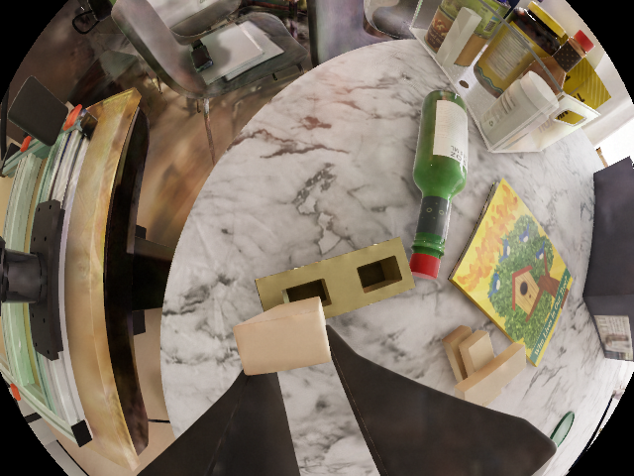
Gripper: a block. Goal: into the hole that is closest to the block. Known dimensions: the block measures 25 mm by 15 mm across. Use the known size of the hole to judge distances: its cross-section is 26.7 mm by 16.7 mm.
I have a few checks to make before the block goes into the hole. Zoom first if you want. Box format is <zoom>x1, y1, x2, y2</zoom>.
<zoom>240, 250, 360, 370</zoom>
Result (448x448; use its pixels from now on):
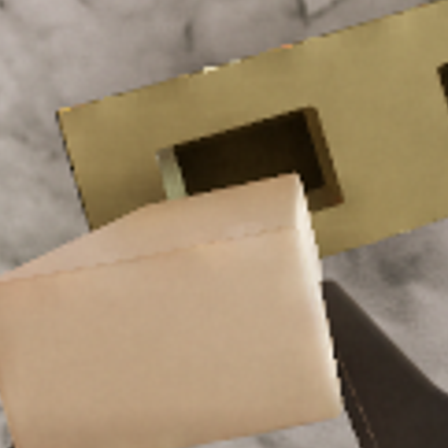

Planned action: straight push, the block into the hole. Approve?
No. Swing the block's back end 3° right, pivoting on its leading end. Twist it 3° counterclockwise, as seen from its back end. Shift the block 3 mm right and 9 mm up in the image. Then slide it straight in.

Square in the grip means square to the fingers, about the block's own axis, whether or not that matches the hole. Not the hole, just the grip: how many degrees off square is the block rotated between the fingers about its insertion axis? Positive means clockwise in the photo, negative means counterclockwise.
6°

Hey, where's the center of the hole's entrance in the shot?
[249, 178]

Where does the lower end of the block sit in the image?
[230, 236]

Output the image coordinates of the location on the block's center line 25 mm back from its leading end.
[215, 259]

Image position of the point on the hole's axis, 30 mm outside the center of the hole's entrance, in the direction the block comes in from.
[250, 196]

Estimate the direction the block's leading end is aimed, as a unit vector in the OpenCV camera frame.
[0.01, 0.19, 0.98]

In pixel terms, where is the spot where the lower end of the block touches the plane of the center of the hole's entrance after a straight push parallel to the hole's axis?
[230, 233]
